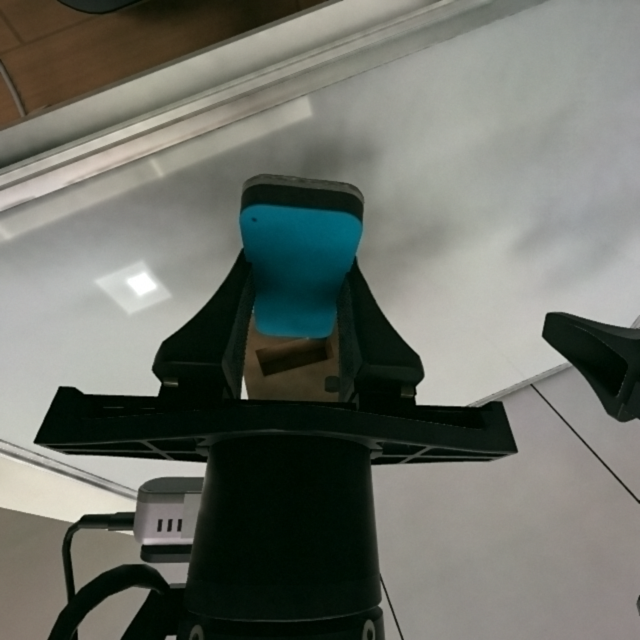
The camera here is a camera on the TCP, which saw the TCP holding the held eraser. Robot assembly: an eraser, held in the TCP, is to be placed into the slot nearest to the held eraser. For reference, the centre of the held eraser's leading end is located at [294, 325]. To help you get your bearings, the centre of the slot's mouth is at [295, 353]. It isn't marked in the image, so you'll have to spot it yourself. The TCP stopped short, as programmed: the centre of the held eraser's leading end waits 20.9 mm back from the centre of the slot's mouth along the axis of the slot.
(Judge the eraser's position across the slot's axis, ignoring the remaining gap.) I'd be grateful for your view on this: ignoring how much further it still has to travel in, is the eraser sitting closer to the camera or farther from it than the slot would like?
farther

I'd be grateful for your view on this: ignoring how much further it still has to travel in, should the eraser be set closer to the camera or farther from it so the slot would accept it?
closer

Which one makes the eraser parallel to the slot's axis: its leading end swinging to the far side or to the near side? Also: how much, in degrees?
2° to the far side

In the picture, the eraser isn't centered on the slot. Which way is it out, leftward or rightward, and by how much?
Leftward, 1.3 mm

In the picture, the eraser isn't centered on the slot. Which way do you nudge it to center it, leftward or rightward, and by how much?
Rightward, 1.3 mm

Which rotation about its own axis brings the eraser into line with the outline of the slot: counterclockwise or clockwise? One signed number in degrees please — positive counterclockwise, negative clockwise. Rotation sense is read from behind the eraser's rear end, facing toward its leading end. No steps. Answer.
18

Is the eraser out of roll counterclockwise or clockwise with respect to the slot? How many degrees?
18° clockwise

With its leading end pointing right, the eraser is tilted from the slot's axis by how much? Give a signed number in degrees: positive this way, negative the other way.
-2

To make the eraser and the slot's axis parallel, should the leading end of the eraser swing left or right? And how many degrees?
2° right
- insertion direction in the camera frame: [-0.08, 0.46, 0.89]
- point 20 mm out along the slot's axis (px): [296, 342]
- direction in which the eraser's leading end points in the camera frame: [-0.10, 0.48, 0.87]
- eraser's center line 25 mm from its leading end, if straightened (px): [294, 307]
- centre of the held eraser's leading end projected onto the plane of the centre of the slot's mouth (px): [294, 338]
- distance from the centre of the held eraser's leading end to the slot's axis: 12.2 mm
